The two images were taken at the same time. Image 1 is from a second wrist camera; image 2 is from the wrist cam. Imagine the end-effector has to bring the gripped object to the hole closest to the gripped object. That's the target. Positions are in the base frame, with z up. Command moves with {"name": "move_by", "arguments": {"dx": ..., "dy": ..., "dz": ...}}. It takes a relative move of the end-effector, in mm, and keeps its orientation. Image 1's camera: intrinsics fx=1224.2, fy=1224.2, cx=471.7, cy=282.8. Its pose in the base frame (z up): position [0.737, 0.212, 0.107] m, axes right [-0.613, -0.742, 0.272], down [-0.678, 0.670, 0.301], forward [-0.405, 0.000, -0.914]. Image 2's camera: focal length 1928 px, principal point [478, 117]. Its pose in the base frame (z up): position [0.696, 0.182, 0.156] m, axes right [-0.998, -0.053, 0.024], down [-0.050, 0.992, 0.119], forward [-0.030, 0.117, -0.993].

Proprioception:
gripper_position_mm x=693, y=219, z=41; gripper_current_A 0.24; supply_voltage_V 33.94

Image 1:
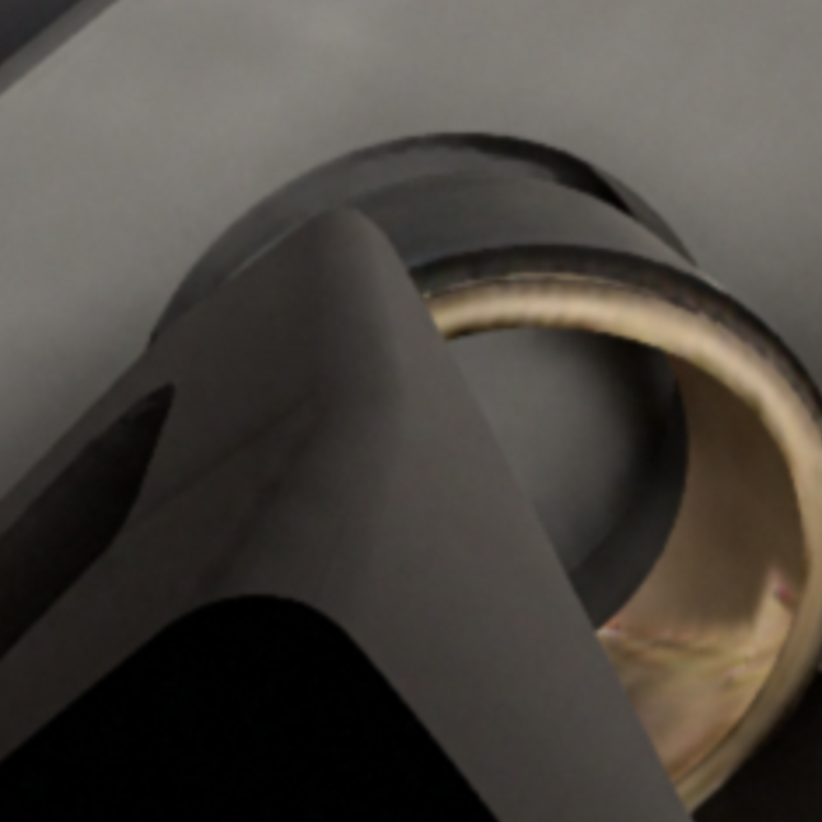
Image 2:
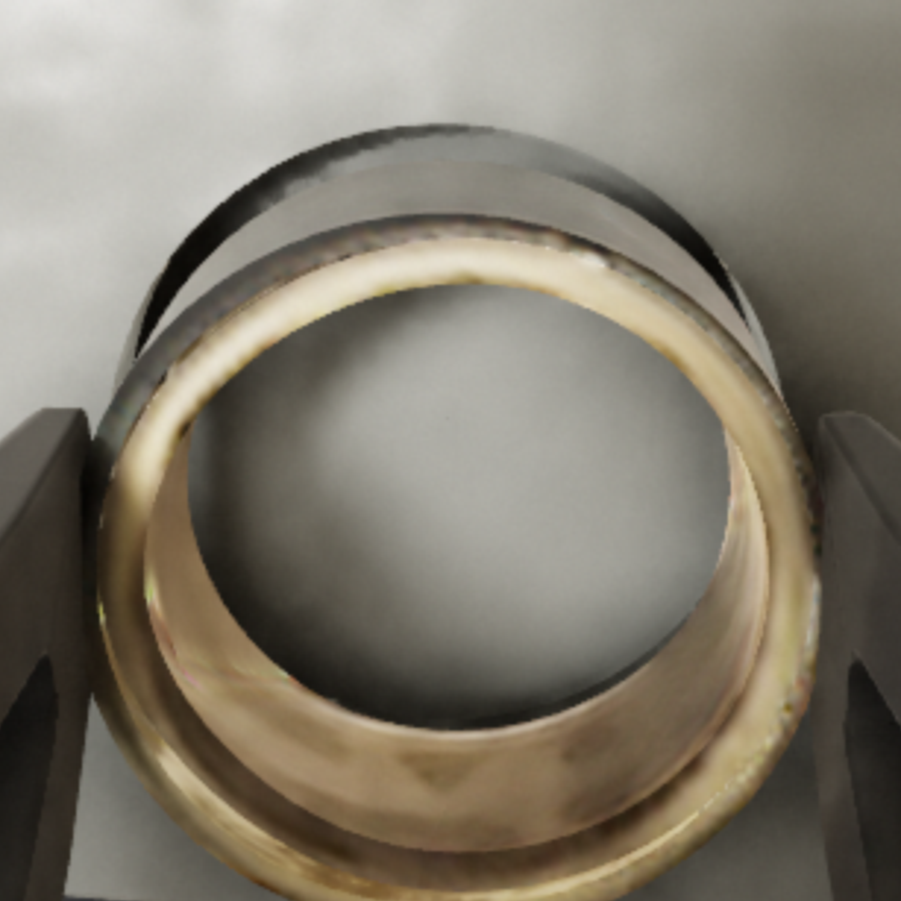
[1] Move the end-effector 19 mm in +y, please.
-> {"name": "move_by", "arguments": {"dx": 0, "dy": 19, "dz": 0}}
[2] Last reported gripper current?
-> 0.24 A
